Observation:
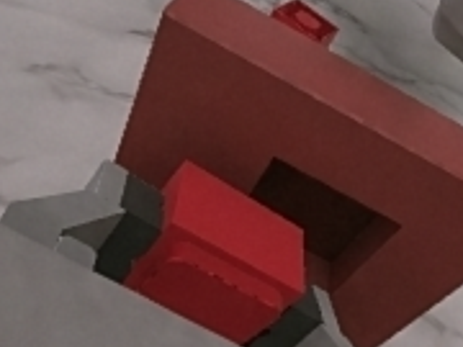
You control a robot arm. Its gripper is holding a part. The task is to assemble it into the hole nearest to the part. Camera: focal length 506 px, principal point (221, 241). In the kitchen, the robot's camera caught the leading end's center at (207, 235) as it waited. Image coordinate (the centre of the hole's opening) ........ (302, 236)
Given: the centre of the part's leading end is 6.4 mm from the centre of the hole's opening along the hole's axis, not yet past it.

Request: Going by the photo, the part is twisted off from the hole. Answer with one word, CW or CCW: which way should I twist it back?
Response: CCW
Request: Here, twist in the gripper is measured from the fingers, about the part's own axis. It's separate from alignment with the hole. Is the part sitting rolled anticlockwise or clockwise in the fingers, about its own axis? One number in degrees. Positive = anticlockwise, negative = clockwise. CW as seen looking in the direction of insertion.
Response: 2.0
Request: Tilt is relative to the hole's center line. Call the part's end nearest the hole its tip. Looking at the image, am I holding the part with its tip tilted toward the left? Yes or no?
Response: Yes
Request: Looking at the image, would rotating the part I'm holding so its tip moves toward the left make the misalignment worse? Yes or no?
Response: Yes
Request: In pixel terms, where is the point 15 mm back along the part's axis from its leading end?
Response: (200, 284)
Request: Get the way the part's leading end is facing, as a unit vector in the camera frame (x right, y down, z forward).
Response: [0.09, -0.71, 0.70]
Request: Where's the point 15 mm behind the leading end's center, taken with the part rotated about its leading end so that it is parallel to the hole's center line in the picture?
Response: (188, 281)
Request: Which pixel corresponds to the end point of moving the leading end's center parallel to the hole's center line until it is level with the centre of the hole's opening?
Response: (215, 218)
